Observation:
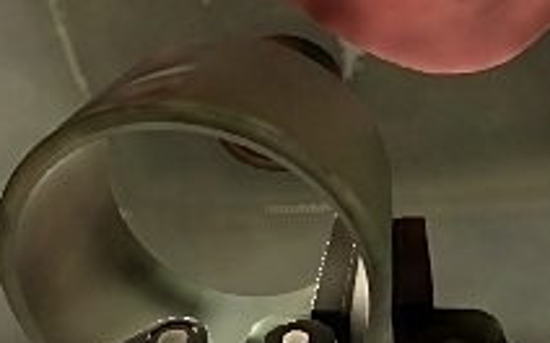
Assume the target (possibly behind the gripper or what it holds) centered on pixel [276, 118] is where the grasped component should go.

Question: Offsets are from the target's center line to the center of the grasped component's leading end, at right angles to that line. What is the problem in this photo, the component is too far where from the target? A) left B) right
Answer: A
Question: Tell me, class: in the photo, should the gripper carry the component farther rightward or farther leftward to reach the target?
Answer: It should carry it farther rightward.
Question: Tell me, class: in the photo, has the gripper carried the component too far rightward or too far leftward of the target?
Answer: It has carried it too far leftward.
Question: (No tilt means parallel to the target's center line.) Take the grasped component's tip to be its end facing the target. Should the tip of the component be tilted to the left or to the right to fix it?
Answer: The tip should be tilted to the left.
